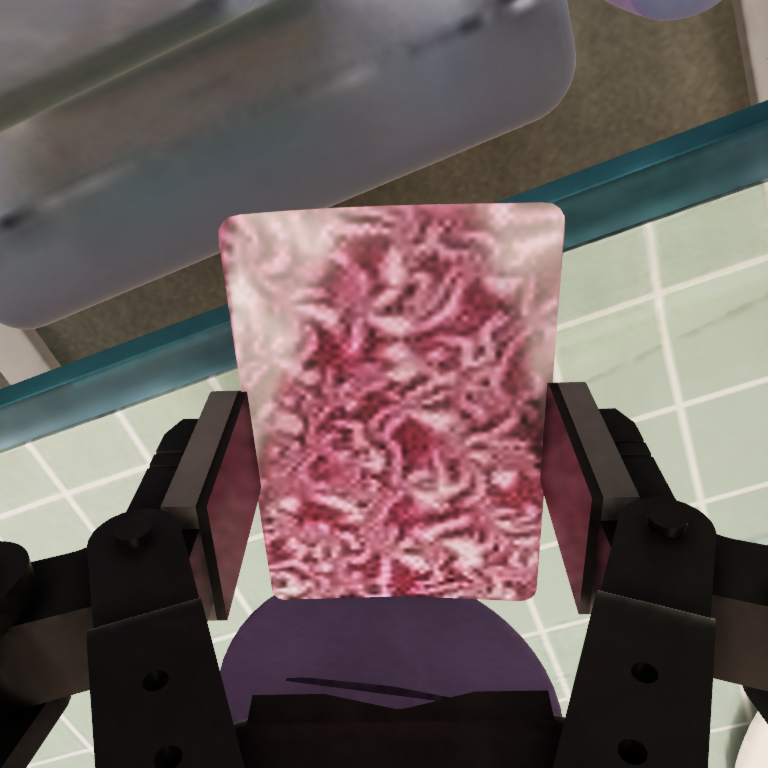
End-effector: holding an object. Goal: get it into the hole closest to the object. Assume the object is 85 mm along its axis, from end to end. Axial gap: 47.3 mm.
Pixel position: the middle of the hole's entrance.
[393, 690]
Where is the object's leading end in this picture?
[403, 598]
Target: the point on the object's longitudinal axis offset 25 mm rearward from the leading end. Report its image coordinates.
[400, 506]
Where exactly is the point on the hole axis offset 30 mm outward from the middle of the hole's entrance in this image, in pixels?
[414, 608]
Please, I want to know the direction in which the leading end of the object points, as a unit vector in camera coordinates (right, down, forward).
[0.04, 0.87, 0.49]
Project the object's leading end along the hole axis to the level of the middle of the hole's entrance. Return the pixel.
[370, 737]
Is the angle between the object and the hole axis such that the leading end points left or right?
right
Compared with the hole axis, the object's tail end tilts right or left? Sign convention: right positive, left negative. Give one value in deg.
-11
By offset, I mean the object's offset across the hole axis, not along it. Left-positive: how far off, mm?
2.9 mm
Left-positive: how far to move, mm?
-2.9 mm
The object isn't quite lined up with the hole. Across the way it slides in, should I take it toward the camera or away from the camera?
away
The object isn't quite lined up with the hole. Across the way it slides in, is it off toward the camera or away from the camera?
toward
